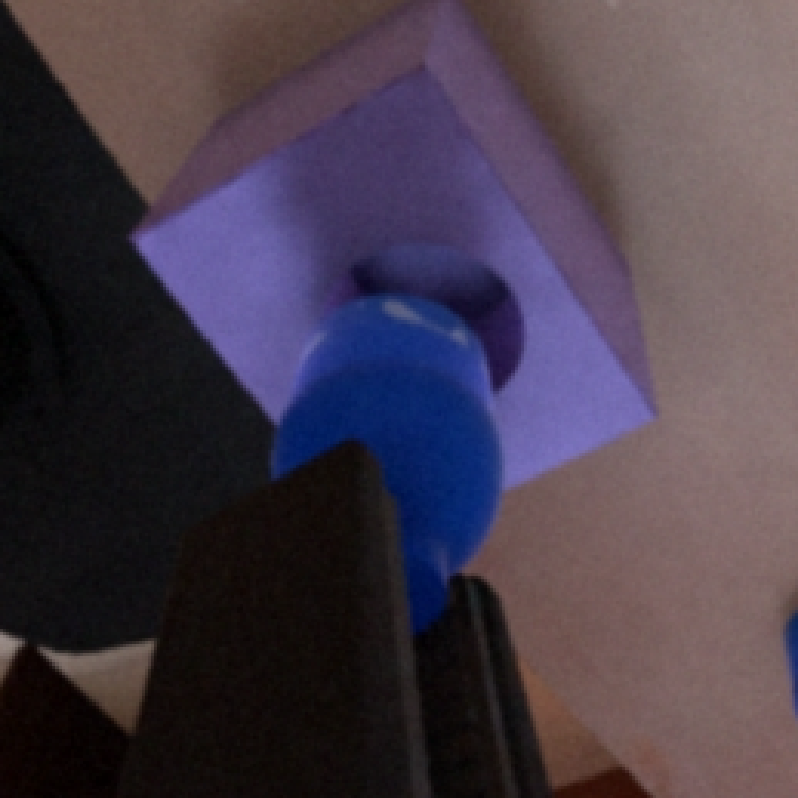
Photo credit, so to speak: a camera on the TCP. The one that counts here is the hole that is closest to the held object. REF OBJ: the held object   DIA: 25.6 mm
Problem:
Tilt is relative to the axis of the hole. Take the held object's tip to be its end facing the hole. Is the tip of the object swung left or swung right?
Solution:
It's swung left.

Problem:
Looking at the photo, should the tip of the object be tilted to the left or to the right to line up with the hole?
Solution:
To the right.

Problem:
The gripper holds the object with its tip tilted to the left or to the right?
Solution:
The tip is tilted to the left.

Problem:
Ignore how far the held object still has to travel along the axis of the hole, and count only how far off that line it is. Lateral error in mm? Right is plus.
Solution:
-2.9 mm

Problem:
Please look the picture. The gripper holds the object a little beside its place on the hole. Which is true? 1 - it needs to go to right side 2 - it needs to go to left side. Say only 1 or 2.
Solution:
1

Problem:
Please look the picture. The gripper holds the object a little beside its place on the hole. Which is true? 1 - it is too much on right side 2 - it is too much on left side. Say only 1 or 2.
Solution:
2
